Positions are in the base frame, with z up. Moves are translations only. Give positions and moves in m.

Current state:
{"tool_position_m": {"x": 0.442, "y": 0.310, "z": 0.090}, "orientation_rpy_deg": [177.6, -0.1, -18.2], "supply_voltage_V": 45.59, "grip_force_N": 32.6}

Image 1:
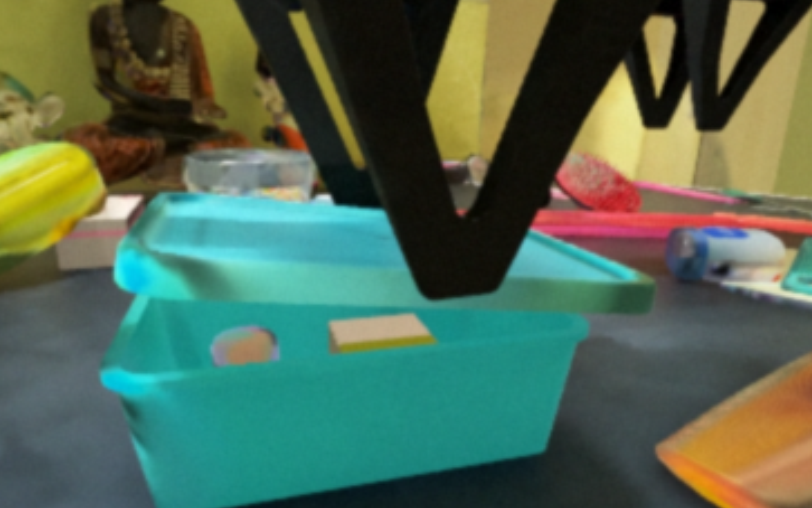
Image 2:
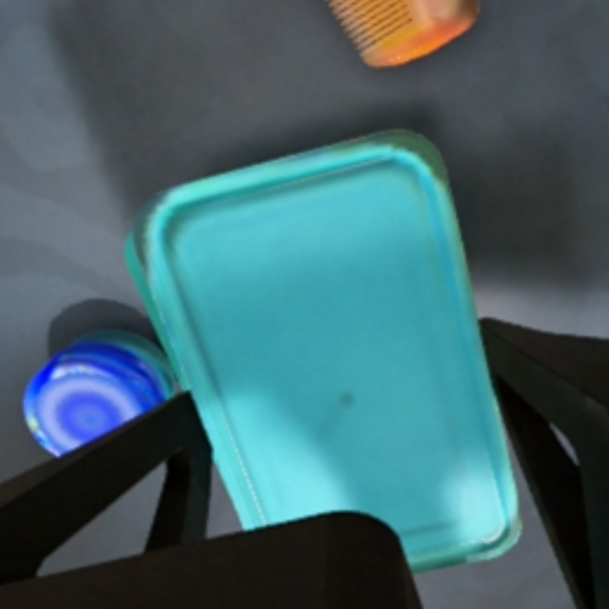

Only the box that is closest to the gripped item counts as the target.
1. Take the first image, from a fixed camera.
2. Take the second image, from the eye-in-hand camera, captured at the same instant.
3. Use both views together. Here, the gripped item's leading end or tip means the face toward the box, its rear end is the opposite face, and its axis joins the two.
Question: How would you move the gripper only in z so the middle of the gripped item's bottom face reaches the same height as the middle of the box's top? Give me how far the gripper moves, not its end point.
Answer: {"x": 0.000, "y": 0.000, "z": -0.014}
